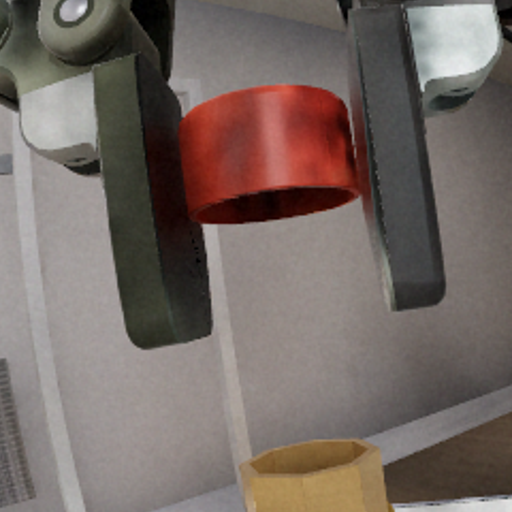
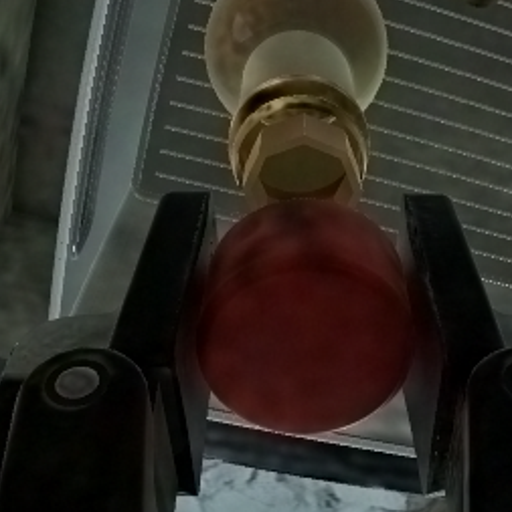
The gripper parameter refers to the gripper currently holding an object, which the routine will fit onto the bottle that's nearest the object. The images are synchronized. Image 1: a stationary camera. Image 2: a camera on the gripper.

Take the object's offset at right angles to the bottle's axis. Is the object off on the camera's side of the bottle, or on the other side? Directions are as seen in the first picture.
the other side
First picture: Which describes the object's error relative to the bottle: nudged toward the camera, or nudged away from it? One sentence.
It's nudged away from the camera.
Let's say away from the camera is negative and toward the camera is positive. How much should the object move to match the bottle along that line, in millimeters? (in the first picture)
+3.6 mm
